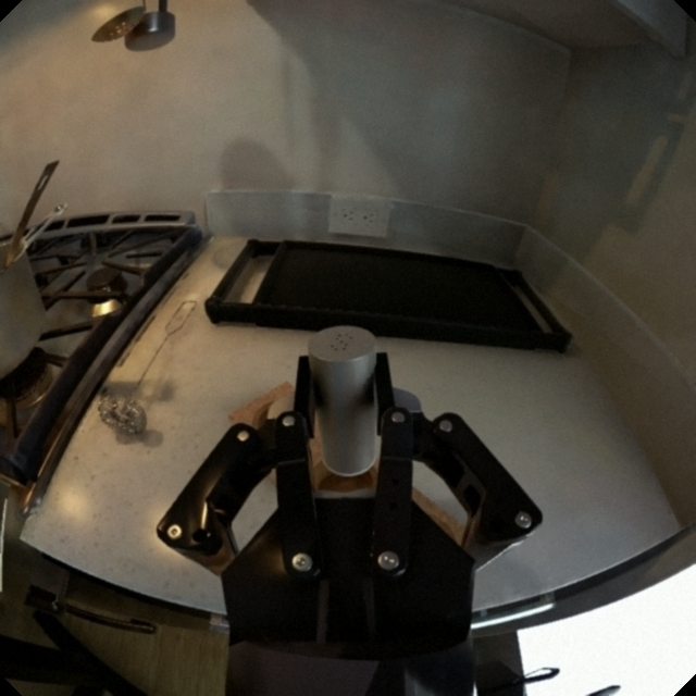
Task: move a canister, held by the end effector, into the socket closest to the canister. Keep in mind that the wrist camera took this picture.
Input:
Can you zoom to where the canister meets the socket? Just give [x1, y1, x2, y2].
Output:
[200, 230, 490, 520]
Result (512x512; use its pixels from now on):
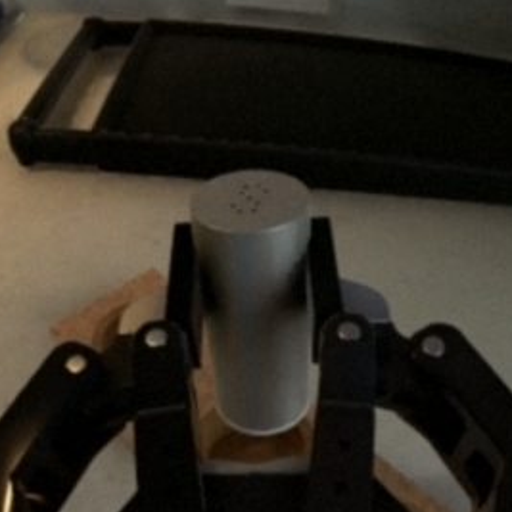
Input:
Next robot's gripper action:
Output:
Swing the canister's rear end 9° right and 7° closer to the camera, pivoting on its leading end. Shift the canister 2.2 mm closer to the camera. Then push it straight in.
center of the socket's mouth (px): [255, 445]
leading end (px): [262, 397]
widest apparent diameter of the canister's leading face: 95 px
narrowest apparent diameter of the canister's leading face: 72 px
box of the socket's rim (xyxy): [205, 403, 305, 490]
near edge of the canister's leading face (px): [254, 435]
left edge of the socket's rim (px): [206, 435]
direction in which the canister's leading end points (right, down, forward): [0.05, 0.85, 0.52]
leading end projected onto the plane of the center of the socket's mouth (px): [254, 440]
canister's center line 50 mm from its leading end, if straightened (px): [280, 304]
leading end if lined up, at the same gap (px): [264, 403]
